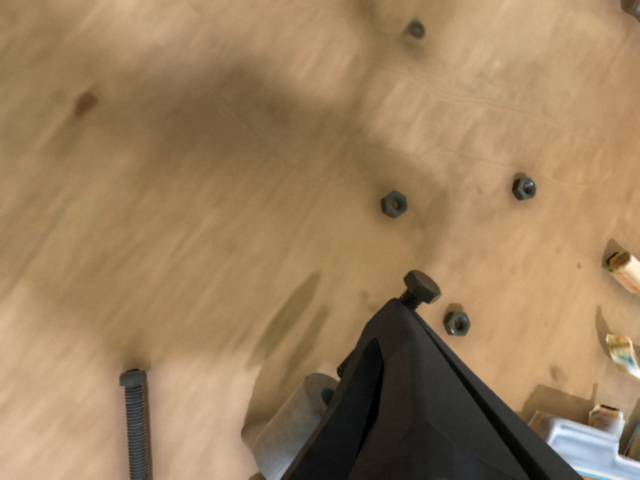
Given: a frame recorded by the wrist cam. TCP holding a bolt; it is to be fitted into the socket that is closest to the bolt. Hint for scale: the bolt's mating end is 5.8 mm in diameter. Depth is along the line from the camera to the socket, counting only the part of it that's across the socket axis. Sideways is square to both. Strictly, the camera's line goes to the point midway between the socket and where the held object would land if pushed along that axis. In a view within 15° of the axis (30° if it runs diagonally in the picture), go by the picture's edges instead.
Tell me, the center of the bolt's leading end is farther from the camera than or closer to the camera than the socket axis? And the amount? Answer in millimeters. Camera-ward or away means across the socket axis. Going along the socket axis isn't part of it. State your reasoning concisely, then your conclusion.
Leading end at (343, 375), socket at (333, 400)
Gap along the axis ≈ 5.0 mm
Pushed straight in, it lands at (334, 385)
Its miss has a component of 11.0 px farther from the camera
Scale that way ≈ 1.74 px/mm
Offset = 11.0 / 1.74 = 6.3 mm
So: farther, 6.3 mm

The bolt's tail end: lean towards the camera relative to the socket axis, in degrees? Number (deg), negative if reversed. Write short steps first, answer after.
If it were straight, the bolt would be seen about 61° from end-on
It's seen about 57° from end-on
Its tail end leans 61 - 57 = 4° closer to the camera, so its leading end points farther from the camera
So: 4

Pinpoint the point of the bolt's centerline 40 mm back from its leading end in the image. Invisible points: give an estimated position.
(424, 284)

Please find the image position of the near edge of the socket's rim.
(327, 406)

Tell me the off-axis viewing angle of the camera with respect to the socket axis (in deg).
58°

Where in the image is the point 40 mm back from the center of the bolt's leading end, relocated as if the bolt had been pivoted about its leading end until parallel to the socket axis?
(424, 280)

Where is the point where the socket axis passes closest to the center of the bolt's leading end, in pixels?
(342, 388)
